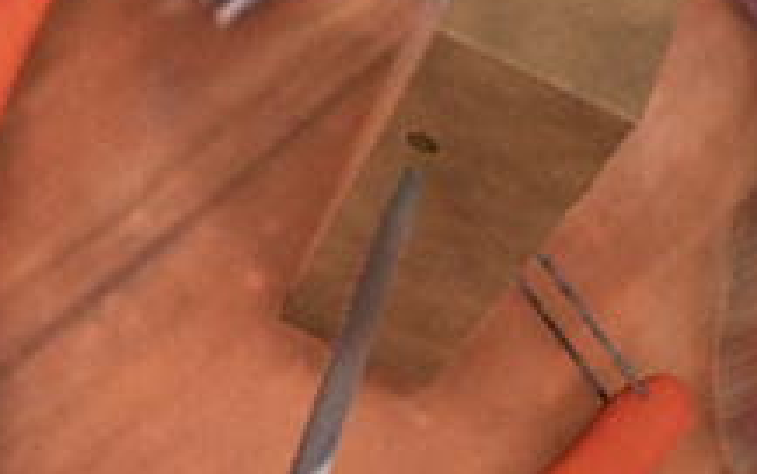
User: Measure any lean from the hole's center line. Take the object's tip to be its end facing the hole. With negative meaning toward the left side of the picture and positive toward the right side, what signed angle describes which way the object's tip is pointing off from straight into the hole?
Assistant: -3°
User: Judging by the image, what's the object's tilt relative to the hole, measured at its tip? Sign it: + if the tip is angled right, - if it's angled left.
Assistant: -3°
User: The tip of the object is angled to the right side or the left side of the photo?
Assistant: It is angled to the left side.
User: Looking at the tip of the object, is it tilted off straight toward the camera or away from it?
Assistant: Away
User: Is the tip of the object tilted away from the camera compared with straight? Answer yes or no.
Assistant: yes
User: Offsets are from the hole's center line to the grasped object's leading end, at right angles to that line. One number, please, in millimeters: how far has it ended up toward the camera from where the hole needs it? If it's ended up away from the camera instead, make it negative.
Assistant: +3.4 mm
